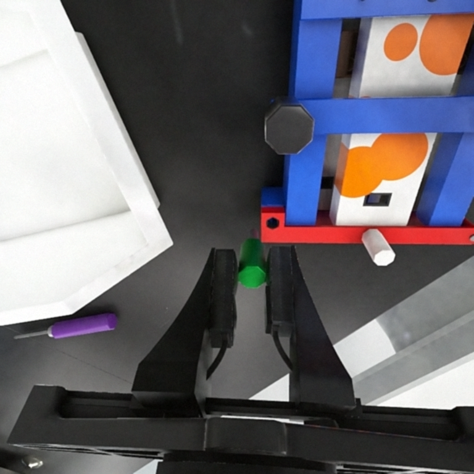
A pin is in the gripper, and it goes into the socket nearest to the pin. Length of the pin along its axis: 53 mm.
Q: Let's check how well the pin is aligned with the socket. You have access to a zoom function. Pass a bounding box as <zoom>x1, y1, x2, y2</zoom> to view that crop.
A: <zoom>200, 180, 300, 280</zoom>
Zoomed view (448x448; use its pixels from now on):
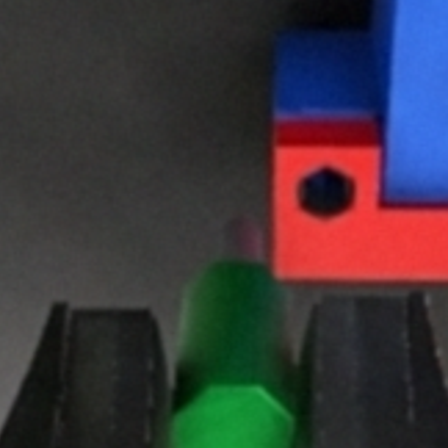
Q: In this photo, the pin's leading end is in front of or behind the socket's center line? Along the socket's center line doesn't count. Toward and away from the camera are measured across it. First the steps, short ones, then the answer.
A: Leading end at [240, 222], socket at [326, 192]
Gap along the axis ≈ 11.9 mm
Pushed straight in, it lands at [242, 183]
Its miss has a component of 10.5 px toward the viewer
Scale that way ≈ 5.62 px/mm
Offset = 10.5 / 5.62 = 1.9 mm
Answer: In front
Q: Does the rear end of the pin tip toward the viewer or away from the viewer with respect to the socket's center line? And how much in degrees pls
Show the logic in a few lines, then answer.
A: Leading end at [240, 222]
50 mm back along its center line: [233, 421]
If it were straight, that would be at [229, 444]
The difference has a component of 22.3 px toward the viewer
At about 6.76 px/mm, that's 22.3 / 6.76 = 3.3 mm
Its rear end leans asin(3.3 / 50) = 4° that way, so its leading end points away from the viewer
Answer: Toward, 4 degrees
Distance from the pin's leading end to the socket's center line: 13.0 mm
